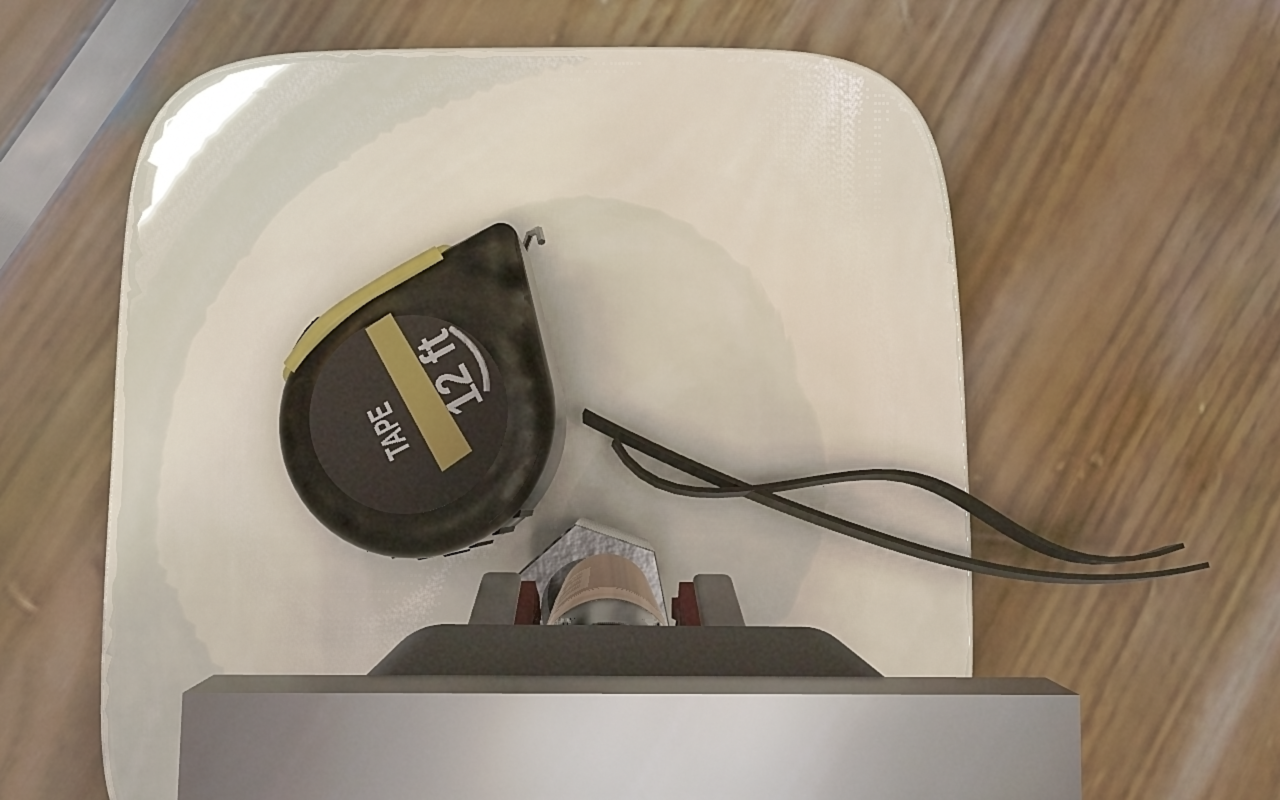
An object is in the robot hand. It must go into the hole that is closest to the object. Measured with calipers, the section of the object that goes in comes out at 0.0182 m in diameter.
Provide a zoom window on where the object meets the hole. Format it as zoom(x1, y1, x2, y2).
zoom(480, 480, 710, 710)
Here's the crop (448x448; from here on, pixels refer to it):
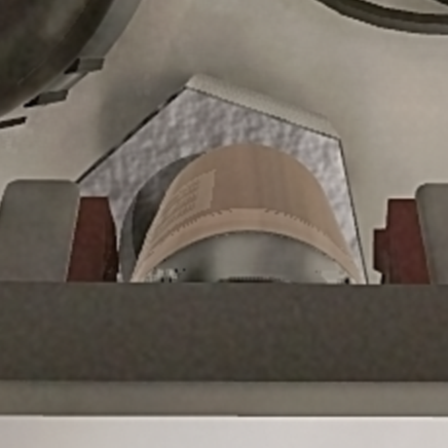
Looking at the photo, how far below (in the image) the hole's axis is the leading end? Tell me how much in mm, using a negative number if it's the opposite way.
-3.2
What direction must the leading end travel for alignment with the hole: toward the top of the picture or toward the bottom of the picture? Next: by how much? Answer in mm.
down, 3.2 mm
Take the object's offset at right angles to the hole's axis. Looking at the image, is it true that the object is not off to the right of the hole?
No
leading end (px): [245, 231]
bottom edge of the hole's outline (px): [215, 349]
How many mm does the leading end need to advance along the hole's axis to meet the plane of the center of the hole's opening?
Unclear from nearly end-on: roughly 5 to 24 mm. A side view would settle it.
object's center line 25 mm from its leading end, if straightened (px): [243, 270]
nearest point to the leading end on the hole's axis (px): [214, 263]
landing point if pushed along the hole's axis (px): [245, 219]
